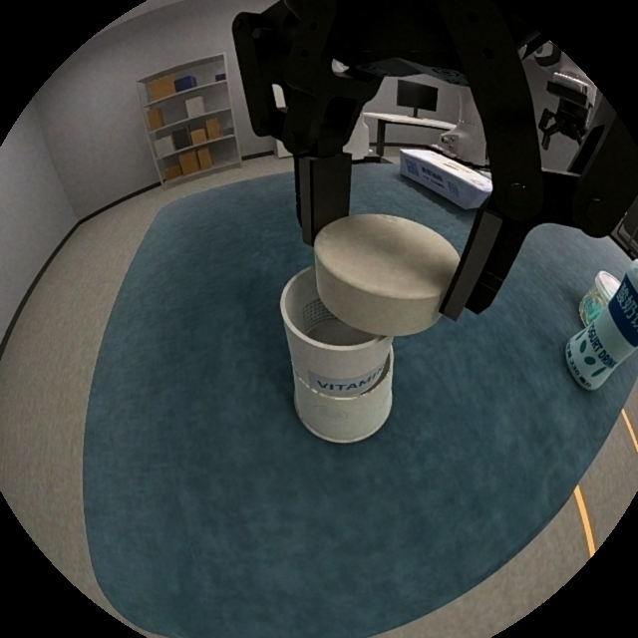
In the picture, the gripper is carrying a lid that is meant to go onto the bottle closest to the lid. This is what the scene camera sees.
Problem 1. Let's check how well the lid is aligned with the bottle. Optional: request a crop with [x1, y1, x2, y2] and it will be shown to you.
[270, 80, 600, 410]
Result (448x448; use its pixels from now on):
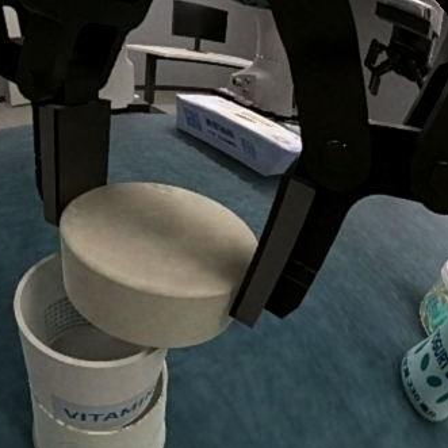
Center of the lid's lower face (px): (152, 278)
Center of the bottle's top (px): (97, 296)
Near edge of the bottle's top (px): (82, 366)
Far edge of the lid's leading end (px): (153, 232)
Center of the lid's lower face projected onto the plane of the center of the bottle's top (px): (151, 285)
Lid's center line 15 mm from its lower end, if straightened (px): (160, 237)

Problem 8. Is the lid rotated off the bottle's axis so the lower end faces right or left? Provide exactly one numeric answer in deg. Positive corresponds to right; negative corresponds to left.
-1

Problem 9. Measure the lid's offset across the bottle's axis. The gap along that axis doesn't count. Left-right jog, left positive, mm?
15.6 mm

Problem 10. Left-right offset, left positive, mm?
-15.6 mm

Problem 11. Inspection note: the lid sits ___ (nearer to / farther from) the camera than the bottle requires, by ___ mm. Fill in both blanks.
Farther from, 7.5 mm

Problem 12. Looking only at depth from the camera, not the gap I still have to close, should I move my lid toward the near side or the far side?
Toward the near side.
